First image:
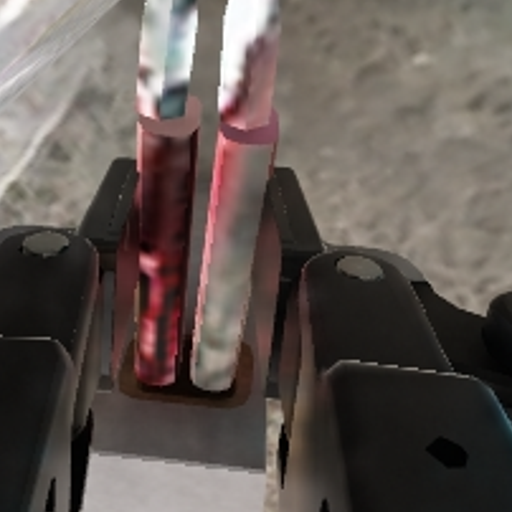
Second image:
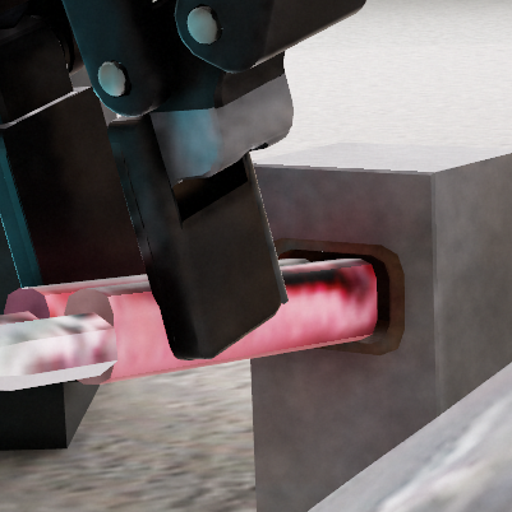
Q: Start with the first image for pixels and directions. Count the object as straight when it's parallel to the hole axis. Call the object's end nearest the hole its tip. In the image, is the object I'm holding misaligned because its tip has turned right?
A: No
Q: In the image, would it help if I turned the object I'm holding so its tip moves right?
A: Yes
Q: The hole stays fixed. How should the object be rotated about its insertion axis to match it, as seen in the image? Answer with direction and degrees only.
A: clockwise 4 degrees
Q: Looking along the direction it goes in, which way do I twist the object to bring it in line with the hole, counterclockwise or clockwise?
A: Twist it 4° clockwise.
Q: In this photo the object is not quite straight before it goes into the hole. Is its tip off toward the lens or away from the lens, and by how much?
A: Away from the lens, 5°
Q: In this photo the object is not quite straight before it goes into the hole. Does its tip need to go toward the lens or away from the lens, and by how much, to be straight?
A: Toward the lens, 5°
